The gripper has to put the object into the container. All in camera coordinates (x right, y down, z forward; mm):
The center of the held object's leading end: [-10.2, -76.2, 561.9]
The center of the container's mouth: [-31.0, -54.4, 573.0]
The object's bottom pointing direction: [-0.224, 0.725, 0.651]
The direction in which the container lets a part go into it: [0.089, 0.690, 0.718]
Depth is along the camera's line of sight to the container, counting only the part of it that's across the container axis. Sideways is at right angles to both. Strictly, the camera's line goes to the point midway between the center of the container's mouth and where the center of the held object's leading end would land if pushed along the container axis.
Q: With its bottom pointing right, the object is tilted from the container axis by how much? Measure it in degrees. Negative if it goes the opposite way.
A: -18

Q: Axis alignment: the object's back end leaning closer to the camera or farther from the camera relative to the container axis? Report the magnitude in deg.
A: farther, 2°

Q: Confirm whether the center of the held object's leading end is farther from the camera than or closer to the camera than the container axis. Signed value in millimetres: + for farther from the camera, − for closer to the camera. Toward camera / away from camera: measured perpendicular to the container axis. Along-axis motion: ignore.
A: 5

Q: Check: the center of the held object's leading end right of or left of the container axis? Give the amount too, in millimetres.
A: right, 24 mm
